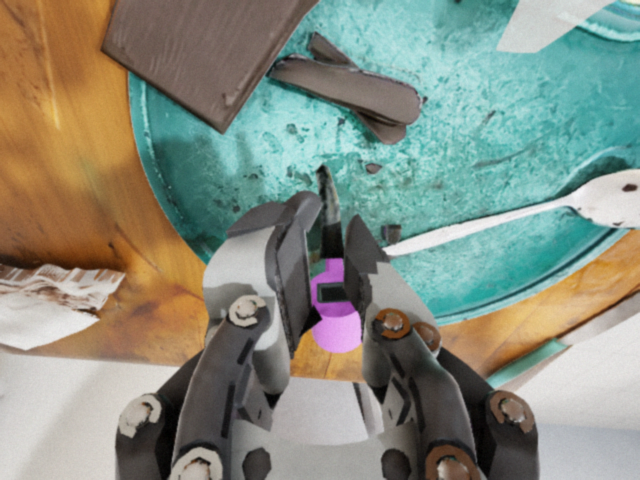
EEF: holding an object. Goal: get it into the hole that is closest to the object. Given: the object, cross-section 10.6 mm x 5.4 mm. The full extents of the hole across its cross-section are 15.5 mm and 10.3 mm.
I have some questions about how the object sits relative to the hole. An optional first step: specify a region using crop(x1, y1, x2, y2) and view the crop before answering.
crop(240, 130, 420, 310)
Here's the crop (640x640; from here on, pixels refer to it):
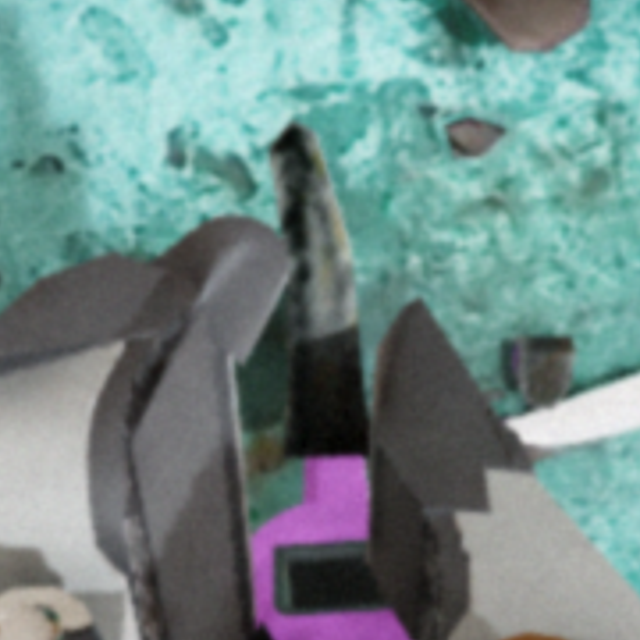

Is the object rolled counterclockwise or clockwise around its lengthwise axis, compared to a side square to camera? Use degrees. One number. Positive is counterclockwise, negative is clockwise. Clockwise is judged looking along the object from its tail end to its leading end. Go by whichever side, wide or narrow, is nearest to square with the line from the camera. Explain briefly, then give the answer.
Across its leading end, its midline runs from (283, 454) to (372, 448)
Square to the camera, that would run from (283, 455) to (372, 447)
So it's rolled about 1° clockwise
=> -1

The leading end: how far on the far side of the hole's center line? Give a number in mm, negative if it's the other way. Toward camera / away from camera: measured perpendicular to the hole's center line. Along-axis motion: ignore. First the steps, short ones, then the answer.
Leading end at (327, 451), hole at (341, 576)
Gap along the axis ≈ 27.4 mm
Pushed straight in, it lands at (339, 596)
Its miss has a component of 20.6 px to the near side
Scale that way ≈ 5.82 px/mm
Offset = 20.6 / 5.82 = 3.5 mm
=> -3.5

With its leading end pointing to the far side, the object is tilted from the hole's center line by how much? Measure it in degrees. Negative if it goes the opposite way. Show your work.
If it were straight, the object would be seen about 46° from end-on
It's seen about 57° from end-on
Its tail end leans 57 - 46 = 11° to the far side, so its leading end points to the near side
=> -11

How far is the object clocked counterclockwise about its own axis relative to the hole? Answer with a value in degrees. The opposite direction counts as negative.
0
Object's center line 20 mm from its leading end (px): (314, 299)
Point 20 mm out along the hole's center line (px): (332, 473)
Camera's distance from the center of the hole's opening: 15.7 cm
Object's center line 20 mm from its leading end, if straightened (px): (316, 318)
